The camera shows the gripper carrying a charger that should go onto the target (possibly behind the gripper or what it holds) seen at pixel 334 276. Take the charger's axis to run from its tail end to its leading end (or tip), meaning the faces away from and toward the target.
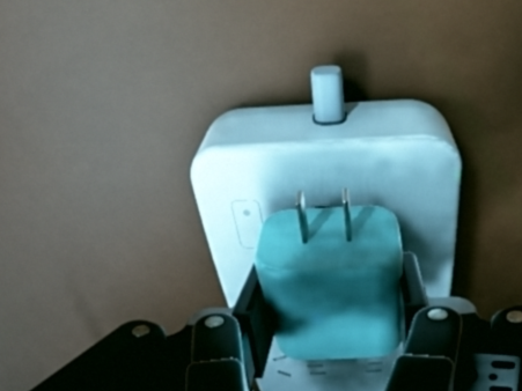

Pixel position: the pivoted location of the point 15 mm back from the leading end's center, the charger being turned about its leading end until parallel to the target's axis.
(334, 286)
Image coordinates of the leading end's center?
(334, 254)
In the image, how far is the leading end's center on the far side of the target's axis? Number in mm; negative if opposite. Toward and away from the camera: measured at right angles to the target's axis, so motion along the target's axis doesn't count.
-13.9
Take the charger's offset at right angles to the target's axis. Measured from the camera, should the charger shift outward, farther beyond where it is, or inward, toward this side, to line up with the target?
Outward
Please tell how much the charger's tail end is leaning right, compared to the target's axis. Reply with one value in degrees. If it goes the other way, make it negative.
0
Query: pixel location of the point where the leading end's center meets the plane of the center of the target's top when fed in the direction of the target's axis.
(334, 248)
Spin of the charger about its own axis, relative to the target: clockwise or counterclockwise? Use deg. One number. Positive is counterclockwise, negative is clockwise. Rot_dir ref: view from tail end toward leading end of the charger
0
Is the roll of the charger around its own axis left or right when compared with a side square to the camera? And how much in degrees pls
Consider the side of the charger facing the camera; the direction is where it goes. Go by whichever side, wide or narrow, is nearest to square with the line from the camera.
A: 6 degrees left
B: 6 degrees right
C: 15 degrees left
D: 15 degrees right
A
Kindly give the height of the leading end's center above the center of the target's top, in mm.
3.1 mm
